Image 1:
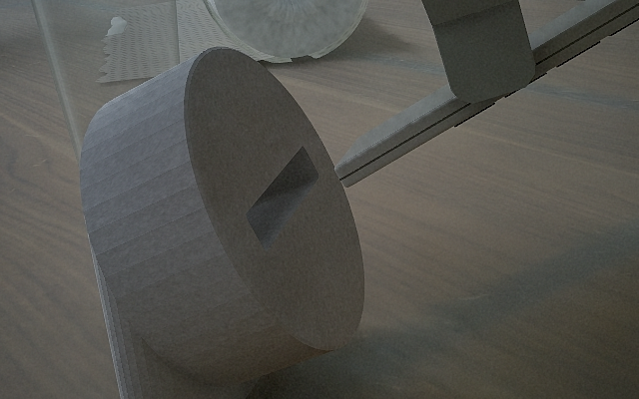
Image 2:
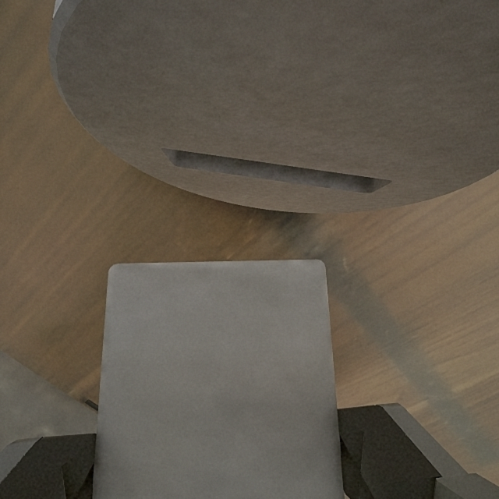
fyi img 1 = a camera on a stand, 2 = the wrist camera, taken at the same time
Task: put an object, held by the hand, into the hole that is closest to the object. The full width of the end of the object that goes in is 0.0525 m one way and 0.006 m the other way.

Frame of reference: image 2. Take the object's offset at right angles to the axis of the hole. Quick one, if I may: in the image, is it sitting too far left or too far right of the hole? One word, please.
left
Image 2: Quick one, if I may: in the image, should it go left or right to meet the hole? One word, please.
right
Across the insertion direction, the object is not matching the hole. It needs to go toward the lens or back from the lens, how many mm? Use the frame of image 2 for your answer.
Back from the lens, 3 mm.
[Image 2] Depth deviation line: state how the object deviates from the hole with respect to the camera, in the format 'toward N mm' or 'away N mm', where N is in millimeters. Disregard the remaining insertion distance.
toward 3 mm
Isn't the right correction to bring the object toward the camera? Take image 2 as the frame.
No
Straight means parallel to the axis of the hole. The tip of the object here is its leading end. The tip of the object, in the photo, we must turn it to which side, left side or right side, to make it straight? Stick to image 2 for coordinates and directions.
right
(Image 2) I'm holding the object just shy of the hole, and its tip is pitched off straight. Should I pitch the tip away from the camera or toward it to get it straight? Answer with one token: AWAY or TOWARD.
TOWARD
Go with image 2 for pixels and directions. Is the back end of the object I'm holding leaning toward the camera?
Yes.
